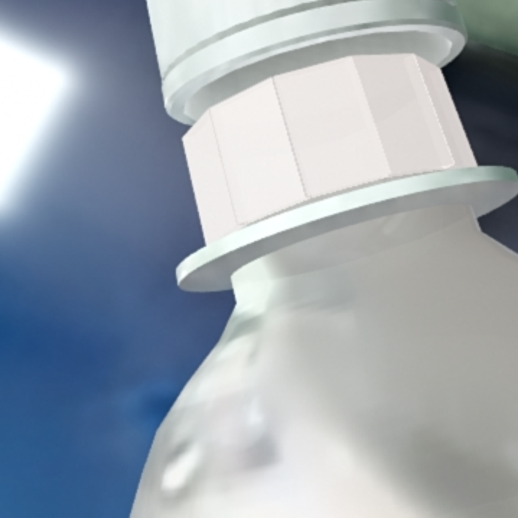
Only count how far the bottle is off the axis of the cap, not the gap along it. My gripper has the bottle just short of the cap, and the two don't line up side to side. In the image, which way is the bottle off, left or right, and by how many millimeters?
Left, 1.7 mm
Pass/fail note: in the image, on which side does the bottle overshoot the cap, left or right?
Left
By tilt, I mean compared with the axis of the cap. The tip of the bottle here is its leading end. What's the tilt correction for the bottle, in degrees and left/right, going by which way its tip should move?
3° right
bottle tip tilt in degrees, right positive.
-3
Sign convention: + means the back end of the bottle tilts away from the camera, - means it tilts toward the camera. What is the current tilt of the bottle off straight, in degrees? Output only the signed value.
-6
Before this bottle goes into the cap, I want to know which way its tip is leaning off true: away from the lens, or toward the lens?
Away from the lens
